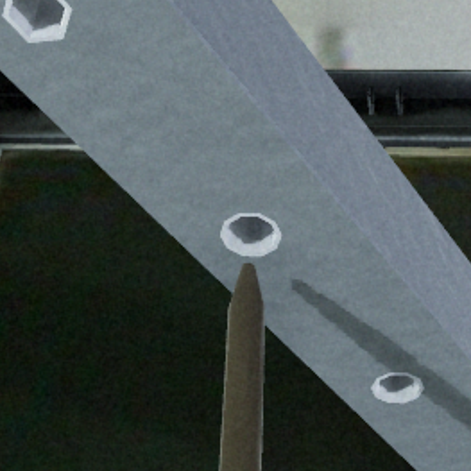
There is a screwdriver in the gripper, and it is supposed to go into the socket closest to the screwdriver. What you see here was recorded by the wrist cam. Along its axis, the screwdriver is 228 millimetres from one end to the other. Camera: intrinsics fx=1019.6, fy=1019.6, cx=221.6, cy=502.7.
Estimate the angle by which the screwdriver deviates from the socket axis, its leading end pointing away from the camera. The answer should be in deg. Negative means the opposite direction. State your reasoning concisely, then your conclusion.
If it were straight, the screwdriver would be seen about 44° from end-on
It's seen about 40° from end-on
Its tail end leans 44 - 40 = 4° toward the camera, so its leading end points away from the camera
=> 4
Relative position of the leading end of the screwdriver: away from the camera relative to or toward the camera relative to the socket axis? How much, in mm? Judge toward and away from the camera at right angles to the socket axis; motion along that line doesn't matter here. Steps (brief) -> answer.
Leading end at [248, 268], socket at [250, 235]
Gap along the axis ≈ 4.8 mm
Pushed straight in, it lands at [249, 246]
Its miss has a component of 11.8 px away from the camera
Scale that way ≈ 4.86 px/mm
Offset = 11.8 / 4.86 = 2.4 mm
=> away, 2.4 mm
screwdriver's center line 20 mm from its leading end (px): [245, 361]
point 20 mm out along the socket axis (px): [246, 332]
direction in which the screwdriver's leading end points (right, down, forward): [0.04, -0.80, 0.60]
